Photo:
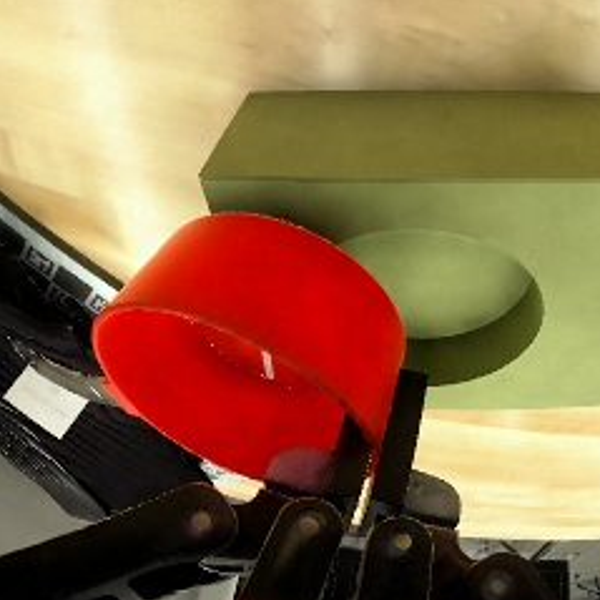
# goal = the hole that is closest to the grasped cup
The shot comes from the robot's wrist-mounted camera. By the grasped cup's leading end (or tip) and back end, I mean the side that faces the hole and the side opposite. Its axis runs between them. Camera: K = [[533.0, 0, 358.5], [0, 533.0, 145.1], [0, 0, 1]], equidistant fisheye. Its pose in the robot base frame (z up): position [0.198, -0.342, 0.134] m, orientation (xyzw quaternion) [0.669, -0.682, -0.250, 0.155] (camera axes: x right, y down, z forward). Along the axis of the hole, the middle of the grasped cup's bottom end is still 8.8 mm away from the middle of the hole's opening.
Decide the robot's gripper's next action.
Swing the grasped cup's back end 9° to the right, pivoting on its leading end. Shift the grasped cup 38 mm to the right and 5 mm further from the camera. Then guide it straight in.
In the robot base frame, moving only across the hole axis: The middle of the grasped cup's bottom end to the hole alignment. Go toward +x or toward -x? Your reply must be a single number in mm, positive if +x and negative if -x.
-12
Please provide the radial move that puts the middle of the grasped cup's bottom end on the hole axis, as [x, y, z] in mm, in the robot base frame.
[-11.6, -36.5, 0.0]
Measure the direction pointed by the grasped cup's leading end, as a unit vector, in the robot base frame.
[-0.06, -0.15, -0.99]
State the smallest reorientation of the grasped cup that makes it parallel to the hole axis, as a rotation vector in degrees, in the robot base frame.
[9, -3, 0]
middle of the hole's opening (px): (416, 322)
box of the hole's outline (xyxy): [291, 229, 543, 386]
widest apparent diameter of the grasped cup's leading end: 255 px
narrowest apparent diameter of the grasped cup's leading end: 152 px
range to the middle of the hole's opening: 15.6 cm
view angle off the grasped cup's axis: 54°
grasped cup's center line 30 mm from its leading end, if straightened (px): (251, 407)
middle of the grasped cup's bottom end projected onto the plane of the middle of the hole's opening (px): (286, 288)
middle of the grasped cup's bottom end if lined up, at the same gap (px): (414, 347)
